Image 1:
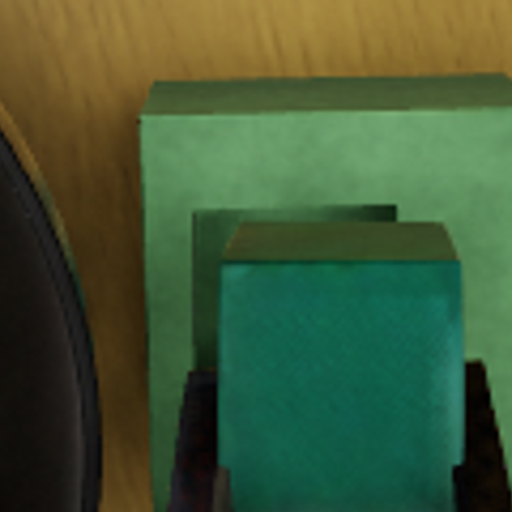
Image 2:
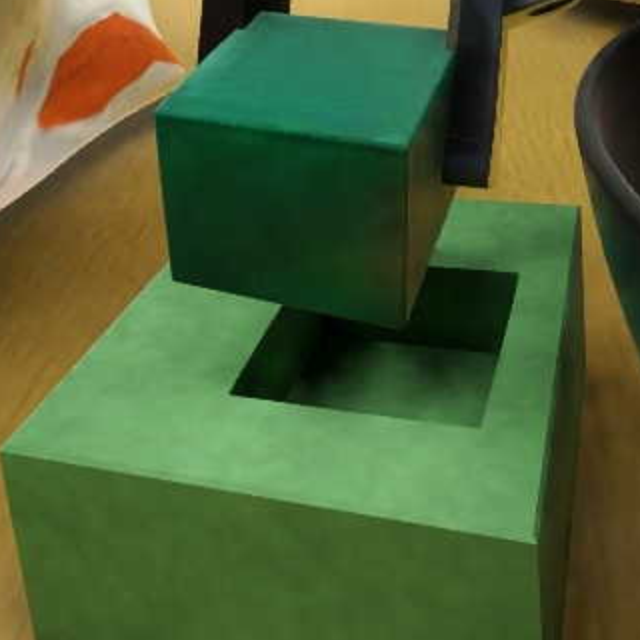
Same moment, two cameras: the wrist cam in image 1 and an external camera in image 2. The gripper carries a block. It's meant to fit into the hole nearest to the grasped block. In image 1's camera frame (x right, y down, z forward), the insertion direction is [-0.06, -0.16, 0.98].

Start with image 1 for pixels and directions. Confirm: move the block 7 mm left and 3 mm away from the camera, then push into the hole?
Not yet. Swing the block's back end 6° right and 6° away from the camera, pivoting on its leading end. Then make that move, and push it straight in.
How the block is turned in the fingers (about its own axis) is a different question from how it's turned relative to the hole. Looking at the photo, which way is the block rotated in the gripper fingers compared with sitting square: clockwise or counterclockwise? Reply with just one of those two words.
clockwise
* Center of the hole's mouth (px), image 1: (296, 316)
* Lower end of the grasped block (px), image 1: (342, 335)
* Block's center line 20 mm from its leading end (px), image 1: (338, 383)
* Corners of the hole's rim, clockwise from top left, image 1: (189, 209), (399, 204), (398, 417), (195, 425)
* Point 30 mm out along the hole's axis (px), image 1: (306, 401)
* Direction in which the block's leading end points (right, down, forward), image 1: [0.05, -0.07, 1.00]
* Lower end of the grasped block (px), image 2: (325, 229)
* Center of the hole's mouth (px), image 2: (384, 329)
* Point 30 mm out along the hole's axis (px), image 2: (367, 130)
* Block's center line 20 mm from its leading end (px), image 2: (323, 96)
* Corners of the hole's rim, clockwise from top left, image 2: (312, 256), (520, 272), (484, 430), (224, 394)
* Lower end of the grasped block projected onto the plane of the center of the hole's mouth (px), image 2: (336, 339)
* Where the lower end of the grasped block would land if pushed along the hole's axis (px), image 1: (333, 293)
